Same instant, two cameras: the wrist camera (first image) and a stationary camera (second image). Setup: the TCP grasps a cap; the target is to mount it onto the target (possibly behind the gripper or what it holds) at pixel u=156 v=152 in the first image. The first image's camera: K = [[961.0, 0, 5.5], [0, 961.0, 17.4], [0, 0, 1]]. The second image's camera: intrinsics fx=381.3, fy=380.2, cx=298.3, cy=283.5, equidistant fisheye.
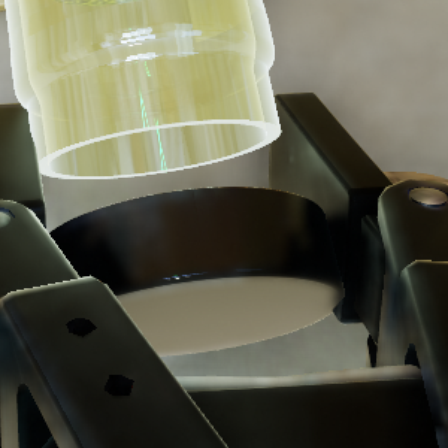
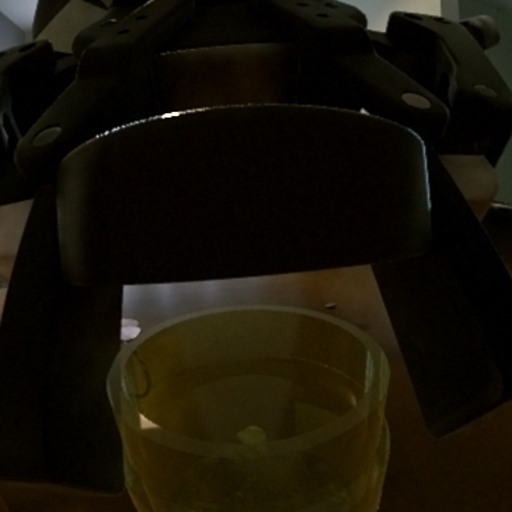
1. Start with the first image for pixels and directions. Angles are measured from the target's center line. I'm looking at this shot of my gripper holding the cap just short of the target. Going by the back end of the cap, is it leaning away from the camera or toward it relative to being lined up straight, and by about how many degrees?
Toward the camera, 12°
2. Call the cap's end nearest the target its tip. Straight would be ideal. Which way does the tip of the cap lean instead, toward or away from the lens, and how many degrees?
Away from the lens, 12°
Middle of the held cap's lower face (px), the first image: (177, 241)
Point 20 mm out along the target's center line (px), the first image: (179, 283)
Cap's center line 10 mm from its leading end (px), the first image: (189, 307)
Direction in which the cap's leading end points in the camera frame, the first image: [-0.08, -0.85, 0.53]
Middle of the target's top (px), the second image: (246, 358)
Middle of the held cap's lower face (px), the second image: (247, 258)
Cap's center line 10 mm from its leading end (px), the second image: (241, 178)
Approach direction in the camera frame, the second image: [0.00, 0.94, 0.33]
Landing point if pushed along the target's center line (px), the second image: (251, 357)
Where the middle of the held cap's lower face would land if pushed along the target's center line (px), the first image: (161, 151)
